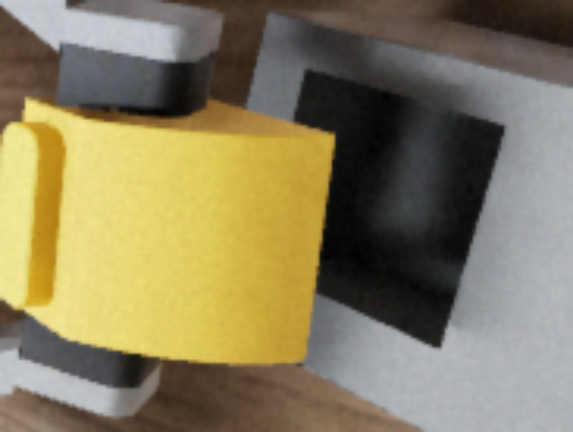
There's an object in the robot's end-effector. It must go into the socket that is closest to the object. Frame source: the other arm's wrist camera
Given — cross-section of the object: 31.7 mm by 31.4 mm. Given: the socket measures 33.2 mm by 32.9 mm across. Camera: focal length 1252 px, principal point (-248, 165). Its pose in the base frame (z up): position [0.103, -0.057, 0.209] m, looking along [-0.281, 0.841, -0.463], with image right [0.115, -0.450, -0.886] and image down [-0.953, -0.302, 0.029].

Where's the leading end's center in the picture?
(246, 219)
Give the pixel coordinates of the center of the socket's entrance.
(369, 202)
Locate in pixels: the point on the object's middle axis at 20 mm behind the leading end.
(125, 226)
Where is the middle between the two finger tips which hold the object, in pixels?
(185, 223)
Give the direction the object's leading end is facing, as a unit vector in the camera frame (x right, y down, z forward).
[0.96, -0.03, 0.27]
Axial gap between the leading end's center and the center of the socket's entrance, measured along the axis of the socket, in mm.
20 mm
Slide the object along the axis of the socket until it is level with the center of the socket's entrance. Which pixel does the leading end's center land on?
(339, 213)
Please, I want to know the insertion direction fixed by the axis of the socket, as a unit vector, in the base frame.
[0.00, 0.00, -1.00]
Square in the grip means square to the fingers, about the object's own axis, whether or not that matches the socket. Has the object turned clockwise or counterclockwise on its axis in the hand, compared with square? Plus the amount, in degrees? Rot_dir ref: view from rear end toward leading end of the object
counterclockwise, 6°
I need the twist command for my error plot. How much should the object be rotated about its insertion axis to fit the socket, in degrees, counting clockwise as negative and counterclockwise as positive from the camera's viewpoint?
-5°
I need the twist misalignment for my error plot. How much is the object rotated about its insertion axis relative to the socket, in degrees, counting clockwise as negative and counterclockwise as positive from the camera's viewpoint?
5°
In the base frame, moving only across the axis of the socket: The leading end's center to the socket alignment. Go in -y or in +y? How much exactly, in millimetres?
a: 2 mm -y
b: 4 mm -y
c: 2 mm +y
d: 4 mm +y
b
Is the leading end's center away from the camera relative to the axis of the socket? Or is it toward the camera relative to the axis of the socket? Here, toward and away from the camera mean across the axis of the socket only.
away
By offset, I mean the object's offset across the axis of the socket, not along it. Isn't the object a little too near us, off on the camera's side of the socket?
No
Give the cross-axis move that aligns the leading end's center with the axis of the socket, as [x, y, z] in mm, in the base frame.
[3.3, -4.3, 0.0]
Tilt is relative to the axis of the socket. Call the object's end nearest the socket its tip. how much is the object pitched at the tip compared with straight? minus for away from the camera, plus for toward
+12°
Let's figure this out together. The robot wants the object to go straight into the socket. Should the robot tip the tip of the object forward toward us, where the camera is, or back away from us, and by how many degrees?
Back away from us, 12 degrees.
